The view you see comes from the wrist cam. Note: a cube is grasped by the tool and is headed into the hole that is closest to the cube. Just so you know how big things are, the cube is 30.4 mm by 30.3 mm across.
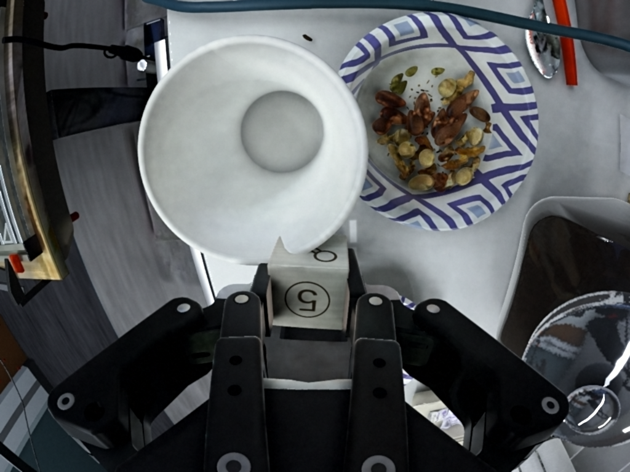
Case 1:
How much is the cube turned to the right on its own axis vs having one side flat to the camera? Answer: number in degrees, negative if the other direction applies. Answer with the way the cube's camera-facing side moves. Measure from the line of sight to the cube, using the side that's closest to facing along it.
-4
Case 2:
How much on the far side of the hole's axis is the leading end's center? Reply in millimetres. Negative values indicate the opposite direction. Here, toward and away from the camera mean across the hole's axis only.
-7
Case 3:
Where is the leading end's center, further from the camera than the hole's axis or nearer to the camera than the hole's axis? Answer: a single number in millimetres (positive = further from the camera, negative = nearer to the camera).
-7
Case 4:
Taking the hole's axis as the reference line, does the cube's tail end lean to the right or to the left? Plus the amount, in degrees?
1 deg left
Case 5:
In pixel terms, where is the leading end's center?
[309, 306]
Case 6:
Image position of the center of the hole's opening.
[314, 319]
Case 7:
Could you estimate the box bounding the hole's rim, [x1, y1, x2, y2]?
[279, 298, 347, 341]
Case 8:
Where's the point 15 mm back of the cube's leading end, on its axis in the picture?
[310, 279]
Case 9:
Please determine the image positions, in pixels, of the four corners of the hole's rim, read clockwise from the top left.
[285, 298], [343, 301], [347, 341], [279, 338]
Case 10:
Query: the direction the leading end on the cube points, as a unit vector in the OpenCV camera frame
[-0.03, 0.90, 0.43]
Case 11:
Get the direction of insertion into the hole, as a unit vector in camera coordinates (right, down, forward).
[-0.05, 0.91, 0.42]
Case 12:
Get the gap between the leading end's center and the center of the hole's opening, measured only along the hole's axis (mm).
14
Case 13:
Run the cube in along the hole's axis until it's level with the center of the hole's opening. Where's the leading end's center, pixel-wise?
[308, 328]
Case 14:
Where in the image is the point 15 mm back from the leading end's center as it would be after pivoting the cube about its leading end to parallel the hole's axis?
[310, 279]
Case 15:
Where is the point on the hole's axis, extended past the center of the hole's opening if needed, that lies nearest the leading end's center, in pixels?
[315, 297]
